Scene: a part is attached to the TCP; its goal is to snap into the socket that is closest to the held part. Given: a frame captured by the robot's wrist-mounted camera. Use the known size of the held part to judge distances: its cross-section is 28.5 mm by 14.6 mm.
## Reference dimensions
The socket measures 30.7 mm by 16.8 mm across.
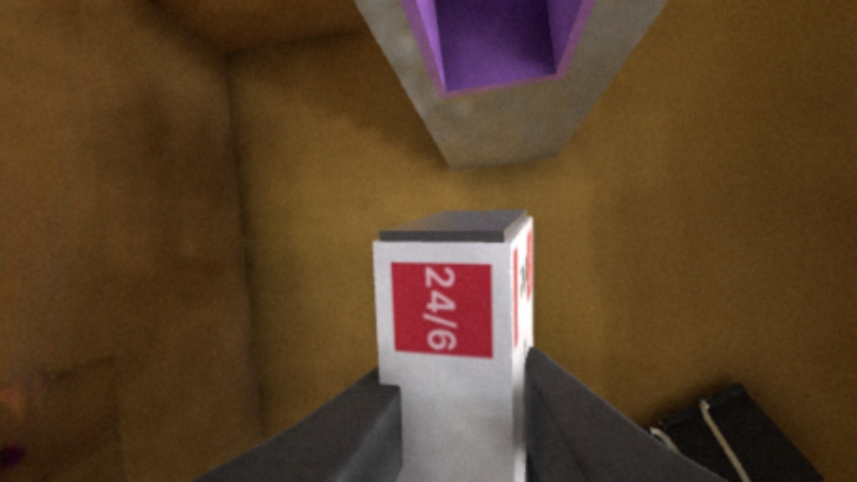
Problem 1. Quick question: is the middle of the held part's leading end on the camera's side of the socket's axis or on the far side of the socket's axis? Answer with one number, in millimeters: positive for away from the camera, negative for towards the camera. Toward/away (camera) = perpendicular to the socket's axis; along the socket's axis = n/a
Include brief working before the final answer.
Leading end at x=467, y=218, socket at x=501, y=40
Gap along the axis ≈ 20.6 mm
Pushed straight in, it lands at x=447, y=61
Its miss has a component of 11.5 px away from the camera
Scale that way ≈ 3.26 px/mm
Offset = 11.5 / 3.26 = 3.5 mm
Answer: 3.5
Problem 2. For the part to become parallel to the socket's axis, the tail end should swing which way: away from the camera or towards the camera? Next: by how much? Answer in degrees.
8 degrees towards
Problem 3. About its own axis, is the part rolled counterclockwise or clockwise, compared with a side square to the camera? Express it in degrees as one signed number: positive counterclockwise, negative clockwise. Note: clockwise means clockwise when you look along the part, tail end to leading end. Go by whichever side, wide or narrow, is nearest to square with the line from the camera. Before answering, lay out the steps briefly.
Across its leading end, its midline runs from x=413, y=218 to x=524, y=217
Square to the camera, that would run from x=411, y=219 to x=524, y=216
So it's rolled about 12° counterclockwise
Answer: 12
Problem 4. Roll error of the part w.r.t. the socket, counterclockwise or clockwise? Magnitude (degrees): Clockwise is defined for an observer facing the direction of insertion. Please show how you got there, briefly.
Across its leading end, its midline runs from x=413, y=218 to x=524, y=217
Matched to the socket, that would run from x=411, y=219 to x=524, y=216
So it's rolled about 9° counterclockwise
Answer: 9 degrees counterclockwise
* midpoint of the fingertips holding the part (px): x=471, y=382
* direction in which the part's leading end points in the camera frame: [-0.03, -0.99, -0.13]
